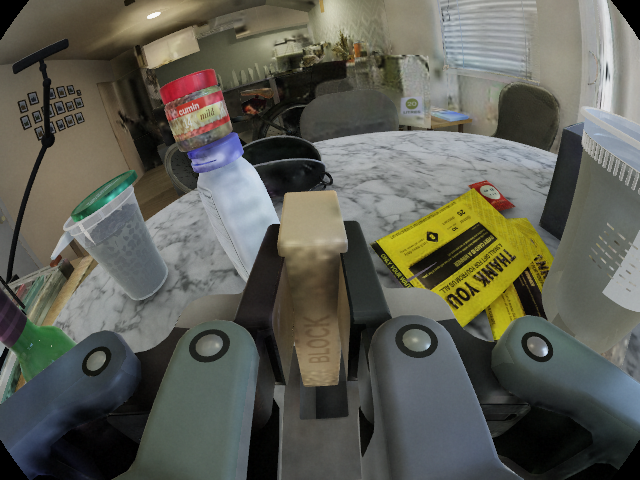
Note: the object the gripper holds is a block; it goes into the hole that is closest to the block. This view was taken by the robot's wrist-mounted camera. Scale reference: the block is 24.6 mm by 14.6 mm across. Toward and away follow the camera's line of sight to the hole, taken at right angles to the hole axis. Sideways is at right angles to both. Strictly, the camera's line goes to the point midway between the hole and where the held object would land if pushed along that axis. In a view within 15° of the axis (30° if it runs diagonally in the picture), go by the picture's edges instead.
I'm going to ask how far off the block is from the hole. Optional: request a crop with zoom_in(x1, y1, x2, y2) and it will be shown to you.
zoom_in(90, 130, 440, 480)
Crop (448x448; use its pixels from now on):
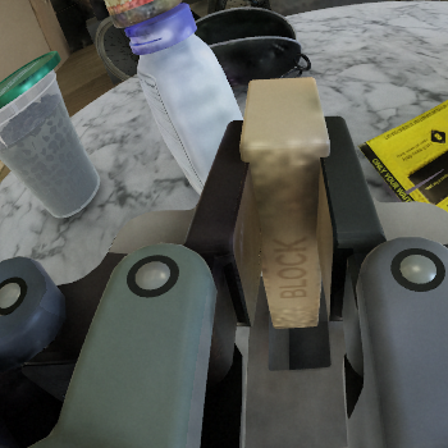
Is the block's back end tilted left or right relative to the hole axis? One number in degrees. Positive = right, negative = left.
9
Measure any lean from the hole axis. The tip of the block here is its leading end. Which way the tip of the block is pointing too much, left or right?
It points too much to the left.
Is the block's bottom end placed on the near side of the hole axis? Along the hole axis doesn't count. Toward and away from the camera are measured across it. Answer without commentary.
No
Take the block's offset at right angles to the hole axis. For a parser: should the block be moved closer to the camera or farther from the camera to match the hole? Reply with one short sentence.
It should be moved closer to the camera.
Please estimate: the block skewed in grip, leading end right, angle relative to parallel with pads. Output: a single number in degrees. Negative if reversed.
0
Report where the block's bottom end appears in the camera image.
(293, 296)
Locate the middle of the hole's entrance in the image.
(298, 327)
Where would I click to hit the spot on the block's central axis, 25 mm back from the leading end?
(291, 258)
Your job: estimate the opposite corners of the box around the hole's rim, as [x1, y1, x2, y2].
[268, 286, 331, 370]
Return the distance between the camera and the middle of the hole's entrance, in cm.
11.9 cm
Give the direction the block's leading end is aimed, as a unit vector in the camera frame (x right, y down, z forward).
[0.03, 0.81, 0.59]
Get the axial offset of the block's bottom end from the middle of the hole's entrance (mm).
3.5
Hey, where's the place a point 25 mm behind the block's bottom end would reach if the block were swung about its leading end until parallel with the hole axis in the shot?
(278, 261)
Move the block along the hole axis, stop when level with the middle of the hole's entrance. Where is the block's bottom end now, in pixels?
(295, 300)
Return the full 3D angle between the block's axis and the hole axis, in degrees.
9
